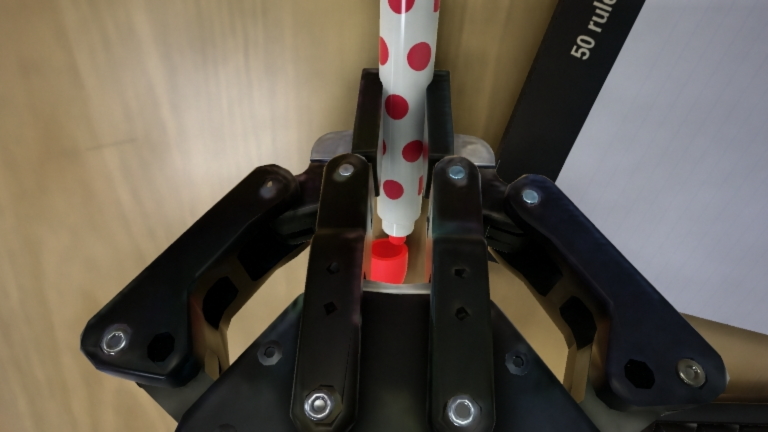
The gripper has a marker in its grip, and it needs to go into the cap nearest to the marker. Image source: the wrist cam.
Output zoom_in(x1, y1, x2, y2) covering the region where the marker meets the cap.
zoom_in(310, 110, 490, 290)
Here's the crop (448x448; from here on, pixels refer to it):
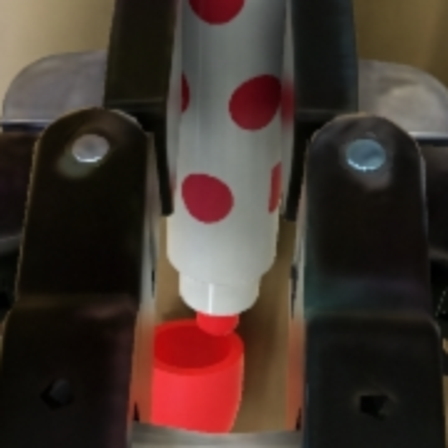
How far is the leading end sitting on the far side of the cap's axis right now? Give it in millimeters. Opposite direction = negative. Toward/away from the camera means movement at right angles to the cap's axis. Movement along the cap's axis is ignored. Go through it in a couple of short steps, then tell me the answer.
Leading end at (217, 326), cap at (190, 346)
Gap along the axis ≈ 2.6 mm
Pushed straight in, it lands at (216, 339)
Its miss has a component of 7.0 px away from the camera
Scale that way ≈ 3.19 px/mm
Offset = 7.0 / 3.19 = 2.2 mm
Answer: 2.2
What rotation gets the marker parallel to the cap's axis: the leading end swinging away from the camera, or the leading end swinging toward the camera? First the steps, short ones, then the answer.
If it were straight, the marker would be seen about 59° from end-on
It's seen about 49° from end-on
Its rear end leans 59 - 49 = 10° toward the camera, so its leading end points away from the camera
Answer: toward
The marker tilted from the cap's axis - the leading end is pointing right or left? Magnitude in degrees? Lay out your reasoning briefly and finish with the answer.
Leading end at (217, 326)
50 mm back along its center line: (231, 47)
If it were straight, that would be at (224, 26)
The difference has a component of 6.9 px right
At about 7.16 px/mm, that's 6.9 / 7.16 = 1.0 mm
Its rear end leans asin(1.0 / 50) = 1° that way, so its leading end points left
Answer: left, 1°
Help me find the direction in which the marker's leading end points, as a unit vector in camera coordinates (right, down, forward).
[-0.02, 0.80, 0.61]
